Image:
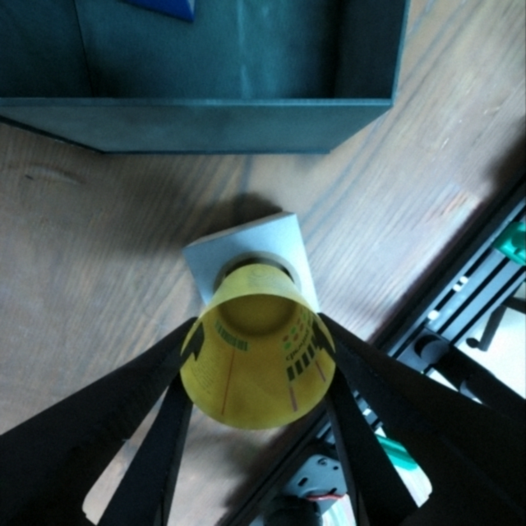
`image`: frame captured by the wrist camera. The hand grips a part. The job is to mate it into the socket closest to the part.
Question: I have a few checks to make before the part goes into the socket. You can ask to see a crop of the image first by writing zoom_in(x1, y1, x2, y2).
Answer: zoom_in(200, 220, 450, 470)
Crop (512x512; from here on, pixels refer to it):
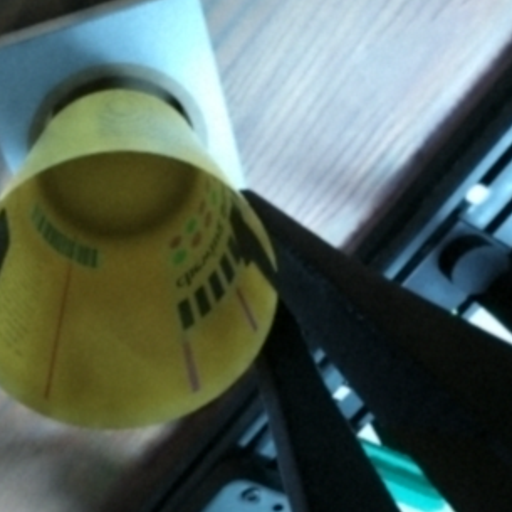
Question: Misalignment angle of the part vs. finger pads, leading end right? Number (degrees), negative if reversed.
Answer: +0.1
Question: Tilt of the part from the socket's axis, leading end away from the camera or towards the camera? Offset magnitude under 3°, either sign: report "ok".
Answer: Away
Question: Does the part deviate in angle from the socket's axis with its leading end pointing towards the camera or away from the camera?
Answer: Away
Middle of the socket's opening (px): [118, 148]
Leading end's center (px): [117, 164]
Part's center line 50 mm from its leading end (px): [119, 253]
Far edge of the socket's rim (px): [119, 216]
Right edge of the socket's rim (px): [195, 147]
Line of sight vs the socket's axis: 24.8°
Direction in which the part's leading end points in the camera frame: [-0.04, -0.17, 0.98]
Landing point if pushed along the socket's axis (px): [117, 150]
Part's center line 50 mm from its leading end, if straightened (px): [118, 278]
